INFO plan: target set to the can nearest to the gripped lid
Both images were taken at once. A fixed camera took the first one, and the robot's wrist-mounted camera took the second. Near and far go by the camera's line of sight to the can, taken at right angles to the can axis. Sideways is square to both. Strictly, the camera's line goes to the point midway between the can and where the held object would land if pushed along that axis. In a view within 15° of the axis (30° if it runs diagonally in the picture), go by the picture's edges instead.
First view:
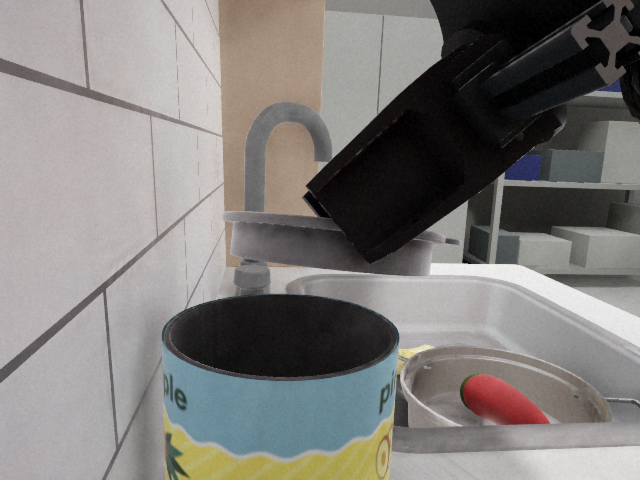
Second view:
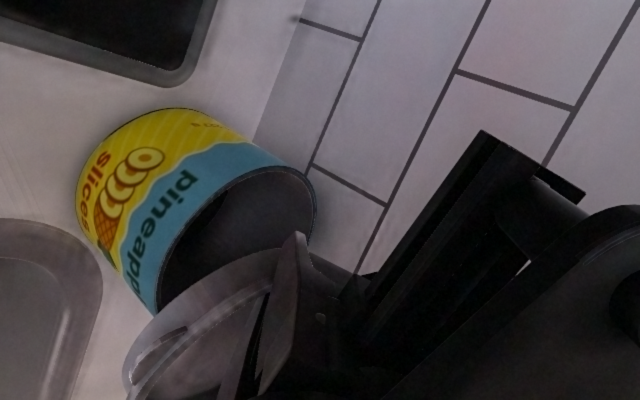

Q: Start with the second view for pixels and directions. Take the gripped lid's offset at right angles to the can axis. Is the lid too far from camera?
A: No

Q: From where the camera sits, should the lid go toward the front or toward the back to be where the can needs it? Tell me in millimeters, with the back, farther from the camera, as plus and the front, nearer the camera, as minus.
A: +4.6 mm

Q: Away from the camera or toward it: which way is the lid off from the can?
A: toward

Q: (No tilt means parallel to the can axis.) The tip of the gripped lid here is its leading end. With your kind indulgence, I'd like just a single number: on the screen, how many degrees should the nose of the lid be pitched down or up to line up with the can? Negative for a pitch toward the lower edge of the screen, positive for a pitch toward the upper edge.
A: -11°

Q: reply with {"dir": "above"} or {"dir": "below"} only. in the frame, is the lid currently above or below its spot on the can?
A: {"dir": "below"}
